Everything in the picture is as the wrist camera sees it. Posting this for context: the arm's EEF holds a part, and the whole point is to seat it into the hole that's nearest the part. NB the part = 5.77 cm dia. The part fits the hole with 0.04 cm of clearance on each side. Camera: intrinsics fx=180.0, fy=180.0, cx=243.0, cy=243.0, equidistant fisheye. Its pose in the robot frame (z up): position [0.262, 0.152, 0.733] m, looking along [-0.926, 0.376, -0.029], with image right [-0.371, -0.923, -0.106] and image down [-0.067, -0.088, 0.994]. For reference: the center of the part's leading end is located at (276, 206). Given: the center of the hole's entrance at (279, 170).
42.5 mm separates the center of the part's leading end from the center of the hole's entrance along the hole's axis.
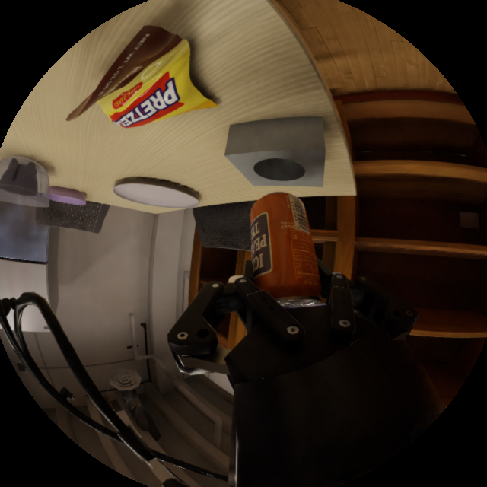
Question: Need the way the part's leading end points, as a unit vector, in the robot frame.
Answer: [-0.40, 0.26, -0.88]
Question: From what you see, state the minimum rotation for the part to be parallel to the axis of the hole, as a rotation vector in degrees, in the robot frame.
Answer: [-16, -24, 0]
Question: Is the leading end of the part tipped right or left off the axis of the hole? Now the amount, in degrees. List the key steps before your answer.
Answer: Leading end at (276, 206)
50 mm back along its center line: (282, 247)
If it were straight, that would be at (272, 253)
The difference has a component of 8.6 px right
At about 1.01 px/mm, that's 8.6 / 1.01 = 8.5 mm
Its rear end leans asin(8.5 / 50) = 10° that way, so its leading end points left
Answer: left, 10°
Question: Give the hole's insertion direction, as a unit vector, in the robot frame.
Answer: [0.00, 0.00, -1.00]
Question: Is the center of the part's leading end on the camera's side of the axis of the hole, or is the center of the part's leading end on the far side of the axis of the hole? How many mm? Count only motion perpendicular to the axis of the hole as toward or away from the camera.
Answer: Unclear from this view: somewhere between 1.0 mm to the camera's side and 11.0 mm to the far side. I'd look again from closer, or from another side.
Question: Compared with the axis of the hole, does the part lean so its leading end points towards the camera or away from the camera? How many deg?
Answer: away, 27°
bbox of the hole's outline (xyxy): [253, 158, 305, 180]
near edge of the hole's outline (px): (279, 158)
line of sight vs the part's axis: 49°
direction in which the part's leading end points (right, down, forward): [0.00, -0.87, 0.50]
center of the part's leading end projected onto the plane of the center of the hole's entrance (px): (279, 171)
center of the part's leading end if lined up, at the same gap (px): (277, 206)
